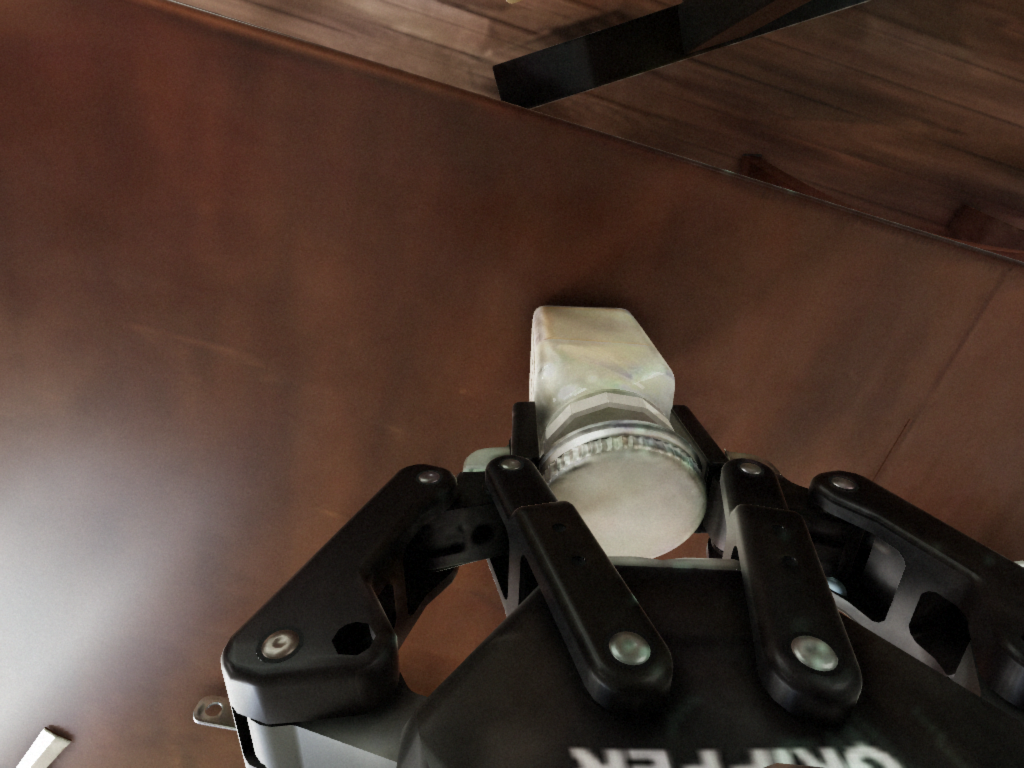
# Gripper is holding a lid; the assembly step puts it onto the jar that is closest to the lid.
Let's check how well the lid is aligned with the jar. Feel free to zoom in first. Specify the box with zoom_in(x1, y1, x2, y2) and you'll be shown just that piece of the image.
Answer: zoom_in(480, 360, 750, 630)
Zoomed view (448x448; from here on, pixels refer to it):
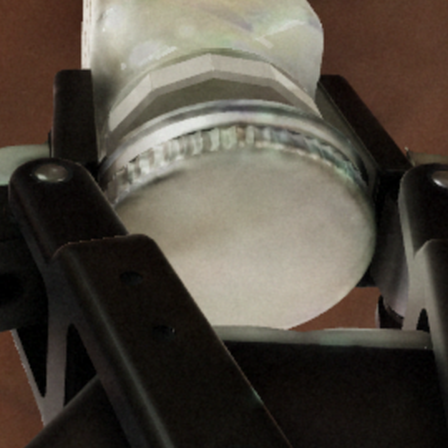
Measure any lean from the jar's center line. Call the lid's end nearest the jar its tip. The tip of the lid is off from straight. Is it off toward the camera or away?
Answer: toward
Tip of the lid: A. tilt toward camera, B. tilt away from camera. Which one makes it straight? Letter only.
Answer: B
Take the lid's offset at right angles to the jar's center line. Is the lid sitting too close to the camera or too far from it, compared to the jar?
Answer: Too far
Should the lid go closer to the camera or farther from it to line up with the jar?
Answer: Closer
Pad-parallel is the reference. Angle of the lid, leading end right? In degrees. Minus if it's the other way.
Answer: 1
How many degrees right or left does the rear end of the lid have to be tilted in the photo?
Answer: 4° right.
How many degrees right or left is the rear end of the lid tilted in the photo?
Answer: 4° left.
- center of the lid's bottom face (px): (224, 205)
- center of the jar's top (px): (217, 177)
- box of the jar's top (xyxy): [101, 71, 334, 274]
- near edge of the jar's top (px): (188, 75)
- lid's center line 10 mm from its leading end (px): (233, 254)
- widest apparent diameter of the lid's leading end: 283 px
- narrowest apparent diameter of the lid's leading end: 200 px
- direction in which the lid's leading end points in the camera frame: [0.02, -0.57, 0.82]
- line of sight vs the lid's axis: 46 degrees
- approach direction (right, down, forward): [0.02, -0.37, 0.93]
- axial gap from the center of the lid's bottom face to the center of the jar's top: 6 mm
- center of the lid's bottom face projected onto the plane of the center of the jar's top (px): (219, 186)
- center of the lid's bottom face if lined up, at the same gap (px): (222, 196)
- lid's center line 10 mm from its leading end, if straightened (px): (235, 242)
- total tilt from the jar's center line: 13 degrees
